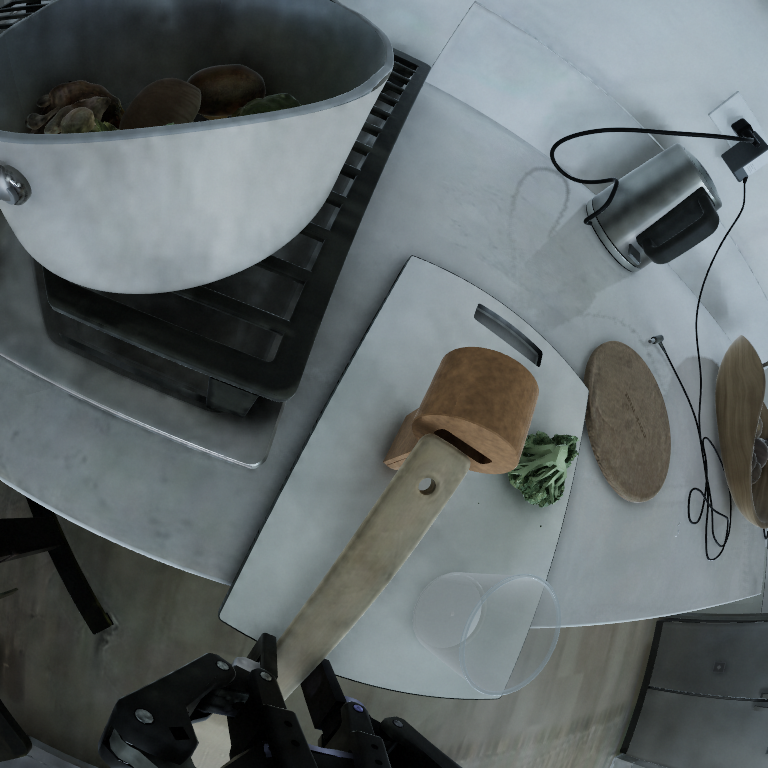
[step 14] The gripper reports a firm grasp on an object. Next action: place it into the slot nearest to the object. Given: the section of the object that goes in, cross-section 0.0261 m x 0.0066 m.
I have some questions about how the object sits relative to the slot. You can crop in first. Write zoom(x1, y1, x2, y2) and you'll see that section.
zoom(270, 350, 600, 680)
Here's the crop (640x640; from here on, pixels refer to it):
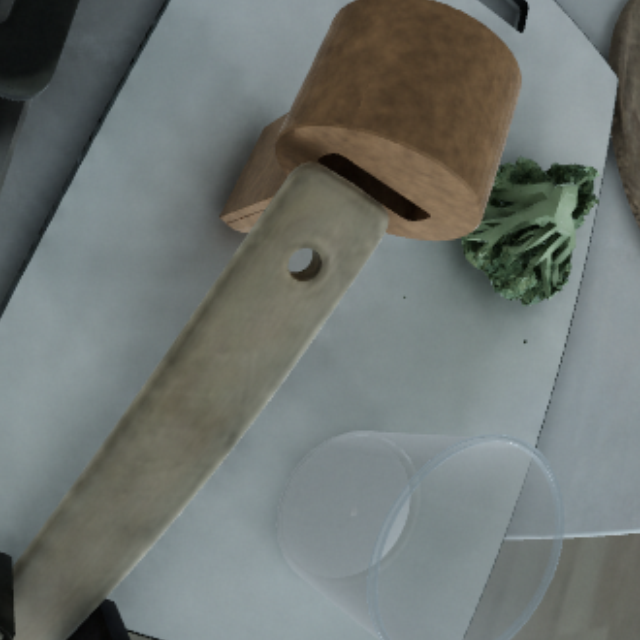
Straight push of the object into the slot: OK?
Not yet. Tilt the object's tail end 11° right and 21° toward the camera, pivoting on its leading end. Shift the object 5 mm right and 3 mm away from the camera. Then guide it straight in.
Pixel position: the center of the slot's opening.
(375, 188)
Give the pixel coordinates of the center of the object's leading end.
(352, 183)
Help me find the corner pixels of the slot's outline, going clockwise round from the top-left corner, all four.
(313, 159), (335, 150), (435, 217), (409, 222)
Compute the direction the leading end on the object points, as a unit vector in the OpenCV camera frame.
[0.56, -0.83, 0.06]
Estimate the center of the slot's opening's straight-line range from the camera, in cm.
16.5 cm
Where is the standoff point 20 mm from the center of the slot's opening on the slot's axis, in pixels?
(341, 268)
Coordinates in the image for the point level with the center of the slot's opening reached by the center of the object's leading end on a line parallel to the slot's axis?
(356, 174)
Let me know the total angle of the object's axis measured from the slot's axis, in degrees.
24°
